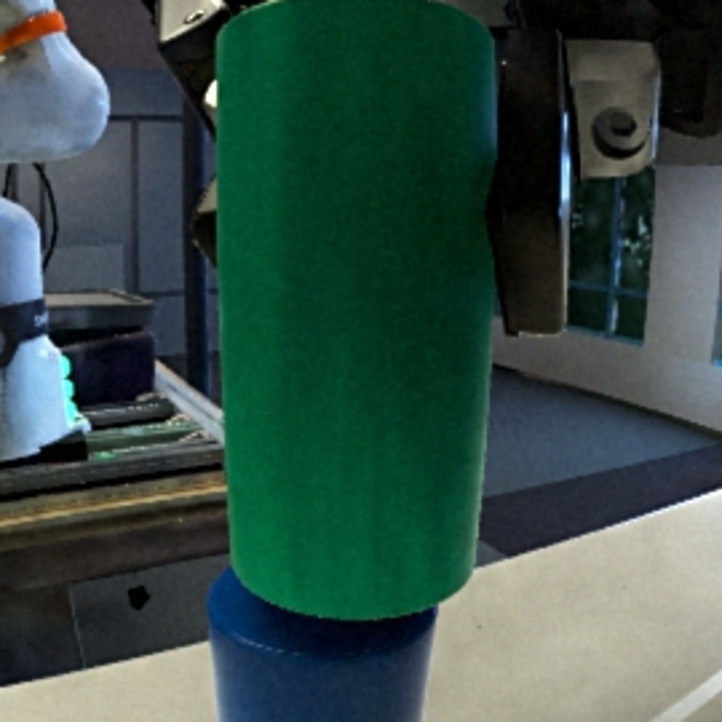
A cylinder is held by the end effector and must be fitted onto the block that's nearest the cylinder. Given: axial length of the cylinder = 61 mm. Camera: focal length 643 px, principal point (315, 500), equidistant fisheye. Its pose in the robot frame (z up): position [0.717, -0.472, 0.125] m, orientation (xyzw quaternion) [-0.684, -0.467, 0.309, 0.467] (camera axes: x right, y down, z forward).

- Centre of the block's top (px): (322, 591)
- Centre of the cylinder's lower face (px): (353, 558)
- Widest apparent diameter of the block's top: 233 px
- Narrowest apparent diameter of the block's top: 118 px
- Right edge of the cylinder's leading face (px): (472, 559)
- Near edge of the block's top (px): (317, 660)
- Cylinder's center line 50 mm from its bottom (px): (356, 128)
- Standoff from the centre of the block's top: 5.3 mm
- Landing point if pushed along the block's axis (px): (351, 595)
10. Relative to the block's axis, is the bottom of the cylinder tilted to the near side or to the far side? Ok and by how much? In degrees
Near side, 1 degree
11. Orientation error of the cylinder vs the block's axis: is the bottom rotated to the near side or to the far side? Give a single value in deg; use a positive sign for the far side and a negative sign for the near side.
-1
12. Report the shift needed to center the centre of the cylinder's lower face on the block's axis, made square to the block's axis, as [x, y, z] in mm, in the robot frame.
[-2.3, -2.9, 0.0]
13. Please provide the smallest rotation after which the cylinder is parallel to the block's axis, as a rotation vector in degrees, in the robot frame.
[-1, 1, 0]
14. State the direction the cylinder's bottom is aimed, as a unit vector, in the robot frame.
[0.02, 0.01, -1.00]
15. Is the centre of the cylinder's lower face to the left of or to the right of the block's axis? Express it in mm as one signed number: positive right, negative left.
3.7
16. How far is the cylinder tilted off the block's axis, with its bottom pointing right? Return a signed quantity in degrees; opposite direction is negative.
1
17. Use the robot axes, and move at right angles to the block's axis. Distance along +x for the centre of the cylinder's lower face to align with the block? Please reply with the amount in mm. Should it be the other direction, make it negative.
-2.3
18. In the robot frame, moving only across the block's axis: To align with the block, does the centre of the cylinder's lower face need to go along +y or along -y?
-y
